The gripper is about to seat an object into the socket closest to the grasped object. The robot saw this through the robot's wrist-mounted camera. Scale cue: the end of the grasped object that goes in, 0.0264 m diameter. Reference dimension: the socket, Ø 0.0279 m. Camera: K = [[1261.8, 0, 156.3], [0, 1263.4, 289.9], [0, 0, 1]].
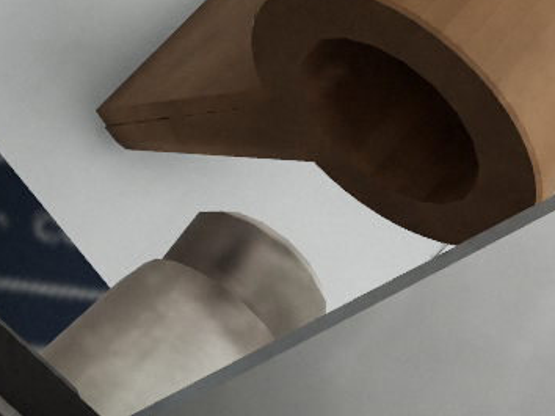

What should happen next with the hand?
Swing the object's tail end 3.3° away from the camera, pivoting on its leading end. Move the object 15.2 mm toward the camera. Then push it straight in.
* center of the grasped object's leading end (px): (265, 261)
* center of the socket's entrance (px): (385, 124)
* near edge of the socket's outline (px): (425, 78)
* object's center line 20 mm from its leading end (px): (176, 368)
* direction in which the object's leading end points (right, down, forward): [0.61, -0.71, 0.36]
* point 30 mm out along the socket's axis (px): (238, 288)
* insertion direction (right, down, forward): [0.65, -0.70, 0.30]
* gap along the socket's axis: 18.9 mm
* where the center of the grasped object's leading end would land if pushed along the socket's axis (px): (349, 166)
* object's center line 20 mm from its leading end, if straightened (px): (170, 367)
